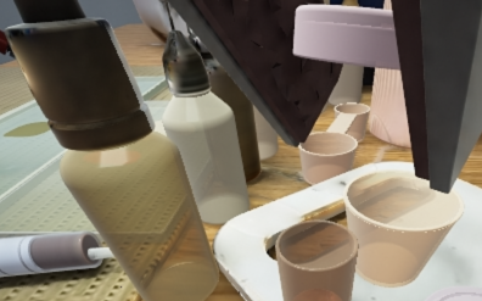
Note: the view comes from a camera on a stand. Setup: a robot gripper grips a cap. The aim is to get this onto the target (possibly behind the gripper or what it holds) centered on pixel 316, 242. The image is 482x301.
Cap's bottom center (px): (366, 63)
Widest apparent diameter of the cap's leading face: 149 px
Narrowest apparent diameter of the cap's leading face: 7 px
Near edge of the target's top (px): (313, 271)
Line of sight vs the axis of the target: 52°
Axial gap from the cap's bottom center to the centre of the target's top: 37 mm
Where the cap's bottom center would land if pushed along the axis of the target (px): (347, 246)
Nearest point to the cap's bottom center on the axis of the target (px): (317, 61)
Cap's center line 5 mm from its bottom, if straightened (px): (370, 21)
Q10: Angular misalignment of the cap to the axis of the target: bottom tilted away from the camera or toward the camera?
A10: Toward
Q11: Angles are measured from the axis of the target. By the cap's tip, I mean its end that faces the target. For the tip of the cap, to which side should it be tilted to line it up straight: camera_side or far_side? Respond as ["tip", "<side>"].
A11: ["tip", "far_side"]
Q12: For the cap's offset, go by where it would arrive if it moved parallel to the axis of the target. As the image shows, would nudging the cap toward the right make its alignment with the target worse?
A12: Yes
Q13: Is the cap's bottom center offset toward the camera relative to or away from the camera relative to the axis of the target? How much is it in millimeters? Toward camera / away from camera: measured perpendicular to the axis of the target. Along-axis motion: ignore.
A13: Toward, 1 mm
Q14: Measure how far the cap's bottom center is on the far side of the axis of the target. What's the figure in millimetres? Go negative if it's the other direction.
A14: -1
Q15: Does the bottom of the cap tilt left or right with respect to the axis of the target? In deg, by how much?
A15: Left, 5°
